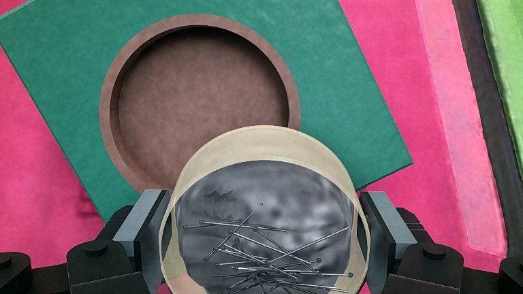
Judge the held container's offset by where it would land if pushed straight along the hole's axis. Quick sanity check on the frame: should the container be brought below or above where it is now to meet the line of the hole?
Above
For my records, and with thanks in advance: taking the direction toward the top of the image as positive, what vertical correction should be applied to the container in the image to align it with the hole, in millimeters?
+28.4 mm
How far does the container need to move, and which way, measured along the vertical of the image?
28.4 mm toward the top
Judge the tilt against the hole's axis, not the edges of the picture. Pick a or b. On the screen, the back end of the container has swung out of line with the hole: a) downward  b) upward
a
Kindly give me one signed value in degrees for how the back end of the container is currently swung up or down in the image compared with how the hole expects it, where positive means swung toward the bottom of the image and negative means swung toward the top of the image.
+11°
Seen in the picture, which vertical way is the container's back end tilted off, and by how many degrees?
Down, 11°
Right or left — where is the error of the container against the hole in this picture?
Right
